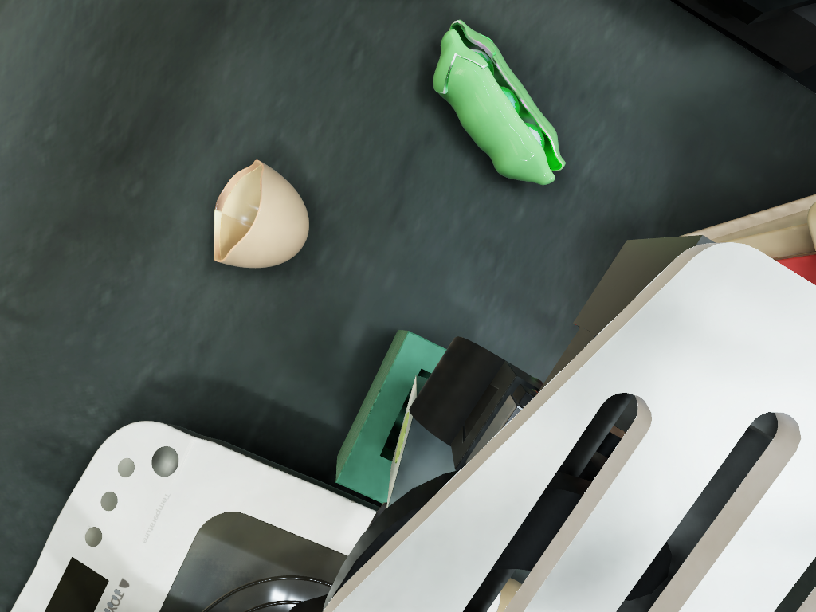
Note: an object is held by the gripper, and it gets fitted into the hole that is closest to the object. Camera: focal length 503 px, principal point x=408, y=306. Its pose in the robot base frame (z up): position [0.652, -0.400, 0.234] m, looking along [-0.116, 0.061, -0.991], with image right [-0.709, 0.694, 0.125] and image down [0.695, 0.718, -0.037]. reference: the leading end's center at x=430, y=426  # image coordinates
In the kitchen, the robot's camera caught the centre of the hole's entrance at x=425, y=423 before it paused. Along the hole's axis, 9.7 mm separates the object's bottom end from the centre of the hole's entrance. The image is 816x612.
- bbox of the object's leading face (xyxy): [391, 374, 469, 478]
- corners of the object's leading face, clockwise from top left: x=416, y=374, x=469, y=388, x=443, y=478, x=391, y=464
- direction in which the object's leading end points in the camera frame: [0.01, -0.11, 0.99]
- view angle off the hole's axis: 14 degrees
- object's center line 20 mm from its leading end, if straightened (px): x=439, y=438
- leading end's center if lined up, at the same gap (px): x=429, y=428
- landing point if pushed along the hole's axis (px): x=426, y=422
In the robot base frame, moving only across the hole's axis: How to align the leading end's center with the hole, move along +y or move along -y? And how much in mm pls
0 mm
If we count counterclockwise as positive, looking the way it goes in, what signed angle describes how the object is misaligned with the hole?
11°
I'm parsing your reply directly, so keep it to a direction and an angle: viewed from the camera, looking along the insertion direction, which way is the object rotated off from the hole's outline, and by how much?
counterclockwise 11°
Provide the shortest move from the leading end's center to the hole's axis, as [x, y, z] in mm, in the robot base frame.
[0.5, 0.2, 0.0]
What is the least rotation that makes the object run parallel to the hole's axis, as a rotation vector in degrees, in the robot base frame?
[0, -11, 0]
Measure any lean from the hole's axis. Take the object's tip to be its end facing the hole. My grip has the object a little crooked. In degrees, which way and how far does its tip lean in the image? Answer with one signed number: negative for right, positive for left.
-8°
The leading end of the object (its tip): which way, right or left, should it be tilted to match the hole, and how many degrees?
Left, 8°
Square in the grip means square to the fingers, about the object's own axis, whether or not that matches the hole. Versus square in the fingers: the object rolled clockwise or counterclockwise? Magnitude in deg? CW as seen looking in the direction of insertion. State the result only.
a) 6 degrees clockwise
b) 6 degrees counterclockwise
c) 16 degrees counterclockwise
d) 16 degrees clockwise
c
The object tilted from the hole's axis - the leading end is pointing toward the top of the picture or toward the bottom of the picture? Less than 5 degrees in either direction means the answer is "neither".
up
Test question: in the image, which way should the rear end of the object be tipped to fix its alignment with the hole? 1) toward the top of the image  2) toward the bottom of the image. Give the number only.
1
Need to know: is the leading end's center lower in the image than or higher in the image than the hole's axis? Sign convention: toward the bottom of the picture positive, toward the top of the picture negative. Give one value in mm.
-1
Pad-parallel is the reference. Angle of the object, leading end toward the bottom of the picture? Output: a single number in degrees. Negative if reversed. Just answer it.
0
